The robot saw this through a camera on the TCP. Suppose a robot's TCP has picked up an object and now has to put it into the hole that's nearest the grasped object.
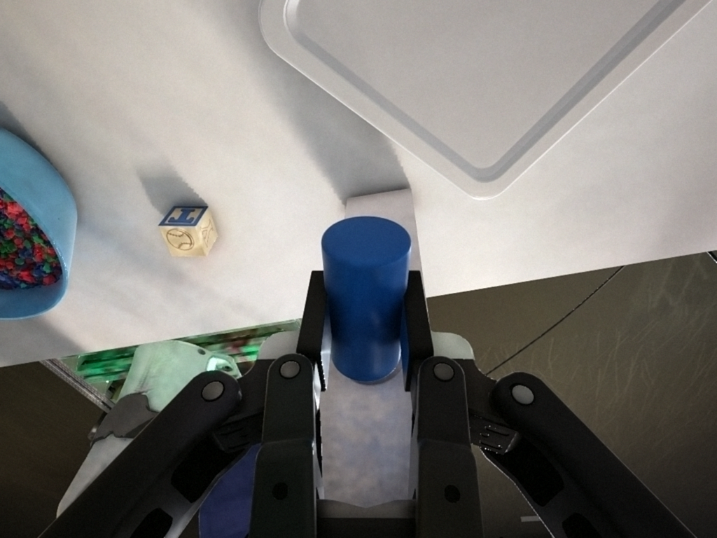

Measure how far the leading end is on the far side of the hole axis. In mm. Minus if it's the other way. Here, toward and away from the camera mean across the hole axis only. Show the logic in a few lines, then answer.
Leading end at [365, 353], hole at [372, 354]
Gap along the axis ≈ 17.4 mm
Pushed straight in, it lands at [372, 376]
Its miss has a component of 20.7 px to the near side
Scale that way ≈ 1.84 px/mm
Offset = 20.7 / 1.84 = 11.2 mm
=> -11.2

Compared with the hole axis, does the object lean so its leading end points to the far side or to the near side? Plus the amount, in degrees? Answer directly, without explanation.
0°

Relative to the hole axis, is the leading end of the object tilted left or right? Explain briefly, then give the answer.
Leading end at [365, 353]
50 mm back along its center line: [365, 256]
If it were straight, that would be at [336, 263]
The difference has a component of 30.3 px right
At about 3.04 px/mm, that's 30.3 / 3.04 = 10.0 mm
Its rear end leans asin(10.0 / 50) = 12° that way, so its leading end points left
=> left

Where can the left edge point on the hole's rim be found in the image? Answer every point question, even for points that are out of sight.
[340, 364]

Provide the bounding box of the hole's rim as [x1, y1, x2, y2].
[339, 327, 406, 385]

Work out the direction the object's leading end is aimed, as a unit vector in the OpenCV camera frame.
[0.01, 0.79, 0.61]

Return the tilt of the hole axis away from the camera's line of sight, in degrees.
36

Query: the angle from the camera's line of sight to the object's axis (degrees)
39
